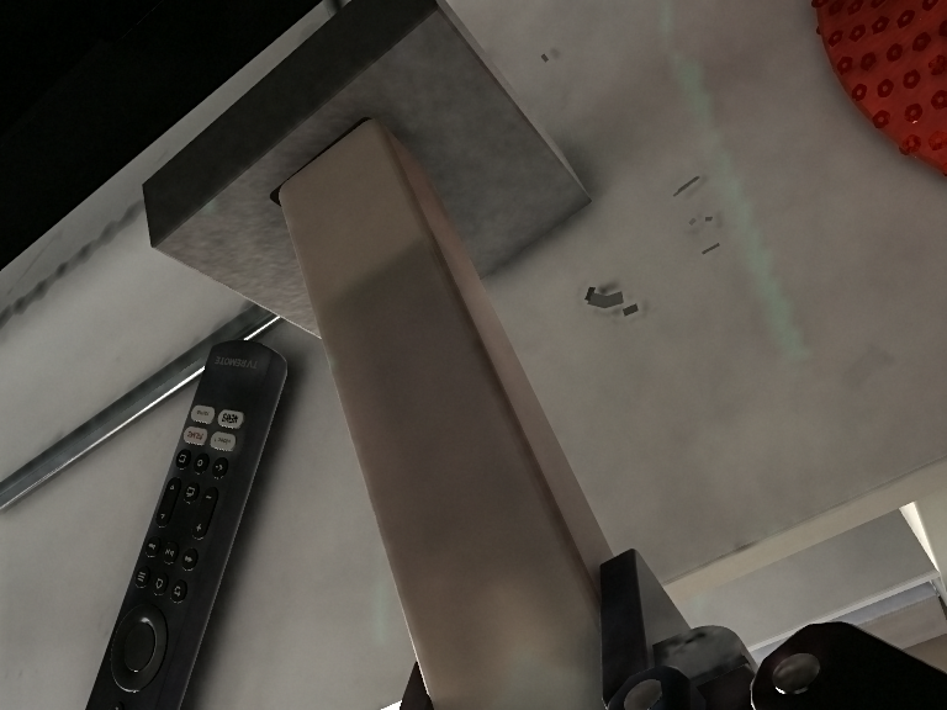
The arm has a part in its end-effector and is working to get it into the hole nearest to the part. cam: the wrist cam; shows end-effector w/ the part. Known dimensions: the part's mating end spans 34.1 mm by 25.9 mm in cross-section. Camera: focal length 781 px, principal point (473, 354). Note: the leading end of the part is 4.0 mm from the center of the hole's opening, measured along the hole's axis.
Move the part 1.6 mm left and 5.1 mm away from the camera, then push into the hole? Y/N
No. Turn the part 2.8° counterclockwise, as seen from its tail end. Then make that move, and push it straight in.
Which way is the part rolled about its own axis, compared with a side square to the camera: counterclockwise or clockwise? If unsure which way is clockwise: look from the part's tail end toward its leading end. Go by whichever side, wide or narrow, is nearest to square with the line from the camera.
Counterclockwise
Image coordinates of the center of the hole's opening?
(348, 183)
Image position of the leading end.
(352, 177)
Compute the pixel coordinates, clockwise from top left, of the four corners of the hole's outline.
(266, 196), (366, 113), (427, 170), (333, 243)
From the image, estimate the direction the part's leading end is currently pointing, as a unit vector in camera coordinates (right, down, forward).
[-0.32, -0.76, 0.57]
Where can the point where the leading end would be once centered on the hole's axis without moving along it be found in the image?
(352, 192)
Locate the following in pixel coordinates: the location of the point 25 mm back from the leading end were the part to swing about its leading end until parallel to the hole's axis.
(376, 241)
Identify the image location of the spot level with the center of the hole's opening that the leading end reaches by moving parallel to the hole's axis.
(349, 168)
